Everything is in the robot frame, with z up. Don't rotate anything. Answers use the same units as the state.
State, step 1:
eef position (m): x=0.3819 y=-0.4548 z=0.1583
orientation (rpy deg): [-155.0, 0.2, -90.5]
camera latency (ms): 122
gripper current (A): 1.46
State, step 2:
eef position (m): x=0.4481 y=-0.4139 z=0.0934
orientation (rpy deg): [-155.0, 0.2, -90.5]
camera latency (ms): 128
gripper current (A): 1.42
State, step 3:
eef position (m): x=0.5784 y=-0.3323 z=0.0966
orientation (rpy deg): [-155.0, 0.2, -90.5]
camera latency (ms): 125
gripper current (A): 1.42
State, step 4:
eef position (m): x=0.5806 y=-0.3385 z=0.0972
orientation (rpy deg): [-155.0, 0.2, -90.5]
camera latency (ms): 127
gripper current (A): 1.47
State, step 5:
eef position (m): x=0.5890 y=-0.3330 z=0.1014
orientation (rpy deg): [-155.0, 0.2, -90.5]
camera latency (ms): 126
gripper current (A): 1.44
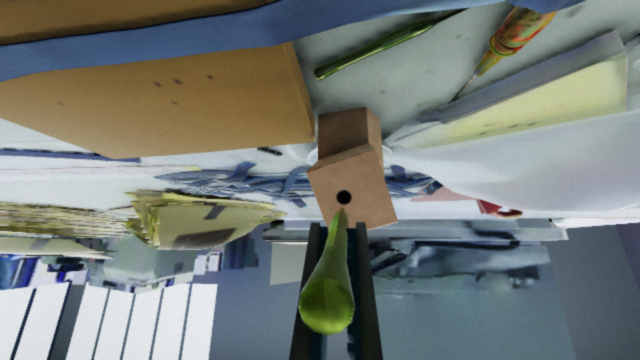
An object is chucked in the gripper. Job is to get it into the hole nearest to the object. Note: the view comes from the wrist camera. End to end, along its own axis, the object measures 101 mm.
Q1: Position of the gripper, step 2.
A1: x=0.4481 y=-0.4139 z=0.0934
